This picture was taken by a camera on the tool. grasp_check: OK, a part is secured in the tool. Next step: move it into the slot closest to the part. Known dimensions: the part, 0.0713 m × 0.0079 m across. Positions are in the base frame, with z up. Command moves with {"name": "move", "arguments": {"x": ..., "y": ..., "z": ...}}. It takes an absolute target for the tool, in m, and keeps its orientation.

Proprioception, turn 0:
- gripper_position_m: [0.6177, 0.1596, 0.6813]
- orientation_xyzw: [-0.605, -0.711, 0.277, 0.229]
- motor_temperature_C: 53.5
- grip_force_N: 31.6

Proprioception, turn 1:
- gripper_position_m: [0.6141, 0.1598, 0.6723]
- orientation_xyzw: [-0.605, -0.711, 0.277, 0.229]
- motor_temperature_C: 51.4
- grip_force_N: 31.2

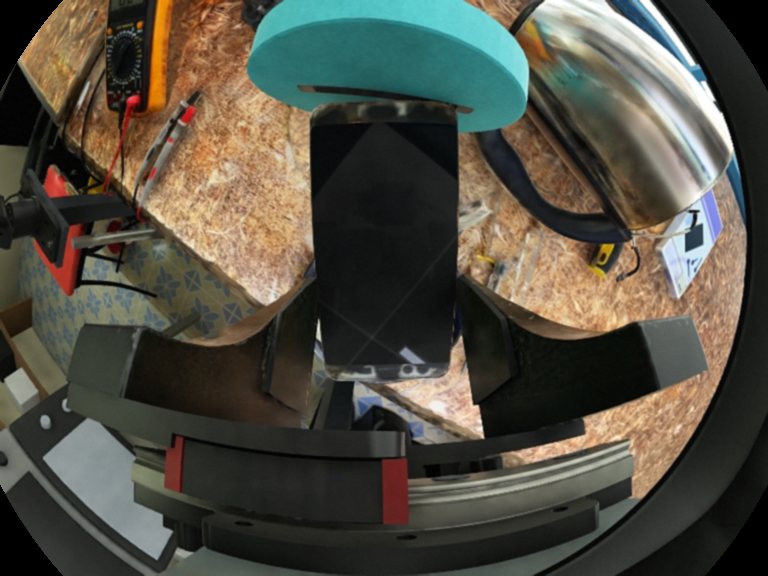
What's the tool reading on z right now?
0.6723 m
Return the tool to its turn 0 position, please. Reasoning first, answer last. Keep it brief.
Now at [0.6141, 0.1598, 0.6723]
Move by [0.0036, -0.0002, 0.0090]
x: 0.6141 + 0.0036 = 0.6177
y: 0.1598 - 0.0002 = 0.1596
z: 0.6723 + 0.0090 = 0.6813
Answer: {"name": "move", "arguments": {"x": 0.6177, "y": 0.1596, "z": 0.6813}}
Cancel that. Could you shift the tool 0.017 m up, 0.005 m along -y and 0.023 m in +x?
{"name": "move", "arguments": {"x": 0.6371, "y": 0.1548, "z": 0.6893}}
